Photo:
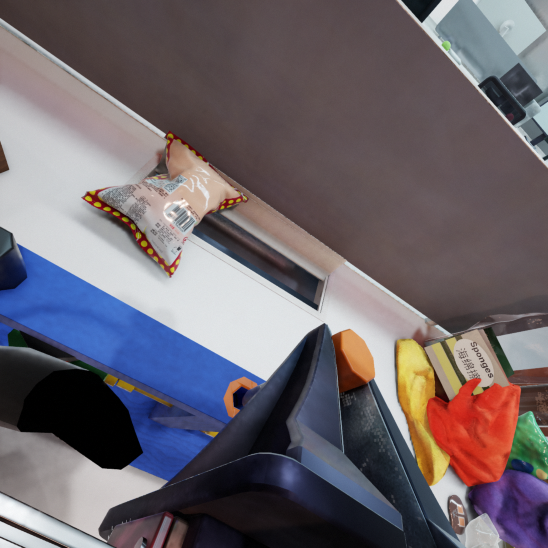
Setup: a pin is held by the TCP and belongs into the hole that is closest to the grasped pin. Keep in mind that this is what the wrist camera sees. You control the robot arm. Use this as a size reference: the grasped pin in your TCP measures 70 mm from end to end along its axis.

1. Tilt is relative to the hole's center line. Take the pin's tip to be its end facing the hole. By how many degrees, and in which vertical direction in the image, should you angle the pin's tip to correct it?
10° up
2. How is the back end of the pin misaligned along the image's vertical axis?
Tilted up
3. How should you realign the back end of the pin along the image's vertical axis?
Tilt it down
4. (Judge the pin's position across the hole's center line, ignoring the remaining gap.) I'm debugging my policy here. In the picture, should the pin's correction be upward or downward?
Upward
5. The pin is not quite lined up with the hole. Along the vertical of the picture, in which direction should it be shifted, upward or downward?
Upward
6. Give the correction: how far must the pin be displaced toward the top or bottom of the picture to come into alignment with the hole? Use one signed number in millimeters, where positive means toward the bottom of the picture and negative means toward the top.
-1.8 mm
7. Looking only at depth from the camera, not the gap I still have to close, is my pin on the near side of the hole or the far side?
It's on the near side.
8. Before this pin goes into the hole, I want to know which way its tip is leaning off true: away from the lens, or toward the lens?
Toward the lens
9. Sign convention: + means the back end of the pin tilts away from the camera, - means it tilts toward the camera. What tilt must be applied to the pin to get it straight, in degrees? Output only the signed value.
-13
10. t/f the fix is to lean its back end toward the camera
true
